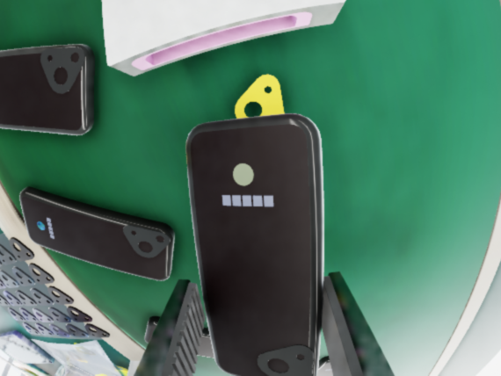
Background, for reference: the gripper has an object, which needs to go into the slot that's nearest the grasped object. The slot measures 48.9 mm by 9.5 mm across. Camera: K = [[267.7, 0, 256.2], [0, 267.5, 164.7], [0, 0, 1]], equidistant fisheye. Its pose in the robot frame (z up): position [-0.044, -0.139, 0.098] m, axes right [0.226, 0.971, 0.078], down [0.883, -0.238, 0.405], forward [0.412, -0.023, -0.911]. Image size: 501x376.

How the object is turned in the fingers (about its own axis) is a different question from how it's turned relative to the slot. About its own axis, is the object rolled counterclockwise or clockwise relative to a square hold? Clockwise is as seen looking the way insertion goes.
Counterclockwise
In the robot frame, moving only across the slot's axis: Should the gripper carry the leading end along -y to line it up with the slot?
Yes
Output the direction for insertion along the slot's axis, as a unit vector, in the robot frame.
[-0.94, 0.00, -0.33]
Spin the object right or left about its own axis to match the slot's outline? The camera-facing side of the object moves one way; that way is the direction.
Right
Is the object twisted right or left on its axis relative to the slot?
Left
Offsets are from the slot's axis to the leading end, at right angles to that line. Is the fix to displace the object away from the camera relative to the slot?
No
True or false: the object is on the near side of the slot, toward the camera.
False
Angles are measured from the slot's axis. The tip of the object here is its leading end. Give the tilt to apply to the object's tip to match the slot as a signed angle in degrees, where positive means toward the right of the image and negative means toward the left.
-10°
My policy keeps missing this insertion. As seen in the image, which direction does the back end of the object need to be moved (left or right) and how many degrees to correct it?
Right, 10 degrees
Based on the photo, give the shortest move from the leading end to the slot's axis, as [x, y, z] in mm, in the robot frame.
[-3.4, -1.9, 9.6]
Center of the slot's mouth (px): (219, 38)
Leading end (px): (246, 117)
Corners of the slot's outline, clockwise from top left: (141, 58), (298, 13), (295, 26), (153, 65)
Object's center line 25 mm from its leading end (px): (251, 192)
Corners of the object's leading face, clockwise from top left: (190, 123), (303, 111), (307, 113), (201, 124)
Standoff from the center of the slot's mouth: 2.56 cm
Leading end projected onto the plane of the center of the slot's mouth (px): (228, 47)
